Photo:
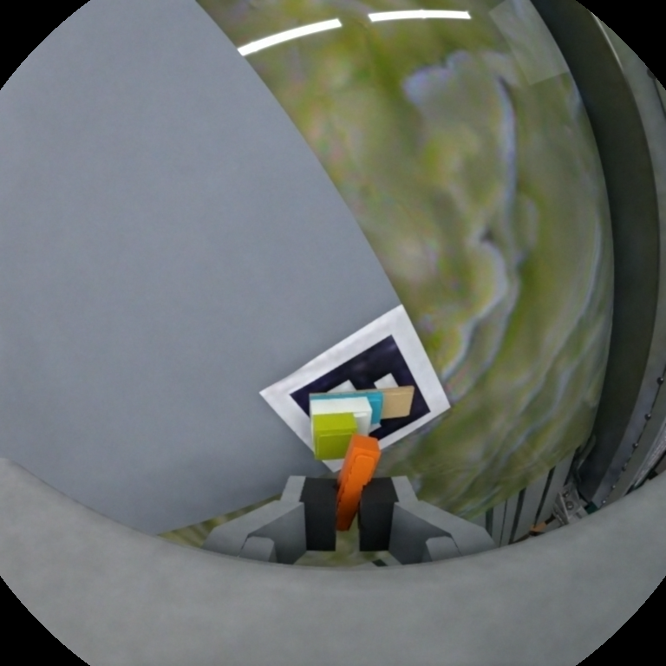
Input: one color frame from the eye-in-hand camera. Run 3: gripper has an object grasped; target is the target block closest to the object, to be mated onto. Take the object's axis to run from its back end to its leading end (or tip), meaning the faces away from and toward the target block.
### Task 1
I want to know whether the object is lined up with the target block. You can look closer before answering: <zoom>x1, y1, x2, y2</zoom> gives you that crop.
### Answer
<zoom>290, 390, 440, 540</zoom>
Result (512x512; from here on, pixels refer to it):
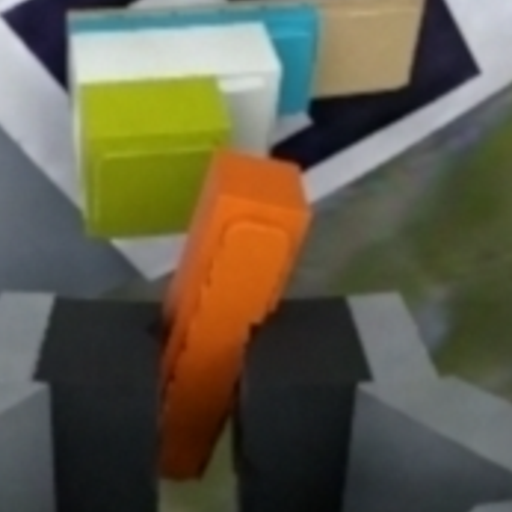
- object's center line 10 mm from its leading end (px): [210, 356]
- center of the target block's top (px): [159, 196]
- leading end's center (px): [208, 296]
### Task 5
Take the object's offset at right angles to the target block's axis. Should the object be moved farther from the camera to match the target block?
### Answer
Yes
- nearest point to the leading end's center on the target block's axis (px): [184, 311]
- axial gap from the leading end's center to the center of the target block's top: 16.5 mm
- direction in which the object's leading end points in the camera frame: [0.04, -0.08, 1.00]
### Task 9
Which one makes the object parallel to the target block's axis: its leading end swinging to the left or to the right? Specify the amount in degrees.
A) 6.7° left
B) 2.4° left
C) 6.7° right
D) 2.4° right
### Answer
A
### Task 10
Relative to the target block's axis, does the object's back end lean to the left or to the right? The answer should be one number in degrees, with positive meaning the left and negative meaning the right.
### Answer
6.7
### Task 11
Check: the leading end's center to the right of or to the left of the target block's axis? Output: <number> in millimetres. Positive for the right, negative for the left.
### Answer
2.6
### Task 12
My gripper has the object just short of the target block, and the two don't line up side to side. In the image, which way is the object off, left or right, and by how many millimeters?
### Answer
Right, 2.6 mm
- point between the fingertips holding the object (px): [198, 354]
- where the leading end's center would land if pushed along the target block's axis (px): [180, 181]
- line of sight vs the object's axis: 33.6°
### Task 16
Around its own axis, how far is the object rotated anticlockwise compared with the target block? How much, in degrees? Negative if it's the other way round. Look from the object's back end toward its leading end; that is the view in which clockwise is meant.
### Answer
-14.3
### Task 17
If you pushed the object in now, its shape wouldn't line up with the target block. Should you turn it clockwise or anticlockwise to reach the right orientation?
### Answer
Turn it anticlockwise.
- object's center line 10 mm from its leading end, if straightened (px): [228, 378]
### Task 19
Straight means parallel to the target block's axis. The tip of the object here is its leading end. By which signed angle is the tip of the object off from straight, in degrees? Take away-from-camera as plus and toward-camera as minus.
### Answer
+18.8°
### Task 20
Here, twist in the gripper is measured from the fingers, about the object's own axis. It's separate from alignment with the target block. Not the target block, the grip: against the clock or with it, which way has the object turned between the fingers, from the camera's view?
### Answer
with
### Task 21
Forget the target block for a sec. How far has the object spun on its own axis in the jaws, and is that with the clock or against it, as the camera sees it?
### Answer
15.1 degrees with the clock
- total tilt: 19.9°
